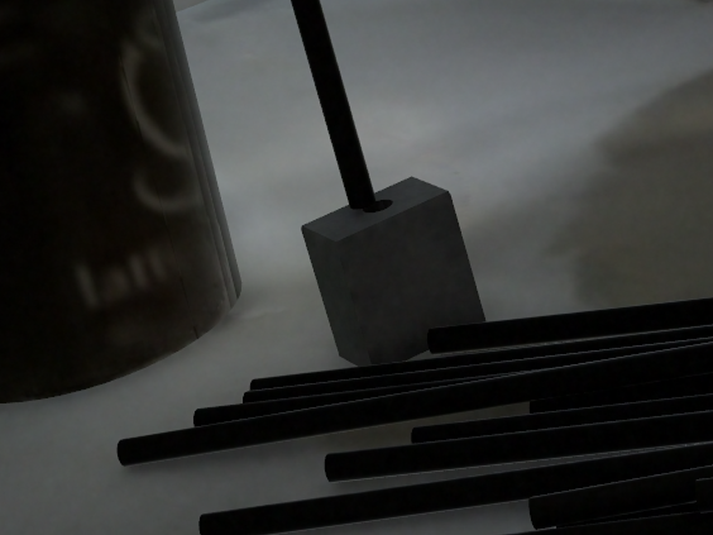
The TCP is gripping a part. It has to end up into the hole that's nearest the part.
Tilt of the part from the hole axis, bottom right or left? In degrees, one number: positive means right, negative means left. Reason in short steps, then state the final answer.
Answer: Bottom at (363, 203)
30 mm back along its center line: (312, 24)
If it were straight, that would be at (310, 24)
The difference has a component of 1.4 px right
At about 6.6 px/mm, that's 1.4 / 6.6 = 0.2 mm
Its tail end leans asin(0.2 / 30) = 0° that way
=> 0

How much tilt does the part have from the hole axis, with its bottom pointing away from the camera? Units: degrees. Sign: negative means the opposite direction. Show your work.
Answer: Bottom at (363, 203)
30 mm back along its center line: (312, 24)
If it were straight, that would be at (310, 24)
The difference has a component of 0.8 px towards the camera
At about 1.83 px/mm, that's 0.8 / 1.83 = 0.4 mm
Its tail end leans asin(0.4 / 30) = 1° that way, so its bottom points away from the camera
=> 1

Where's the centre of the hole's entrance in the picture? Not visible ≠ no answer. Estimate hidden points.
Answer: (377, 206)

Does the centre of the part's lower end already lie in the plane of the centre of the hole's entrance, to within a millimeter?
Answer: yes

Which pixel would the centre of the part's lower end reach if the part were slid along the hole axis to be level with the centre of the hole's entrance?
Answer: (363, 206)
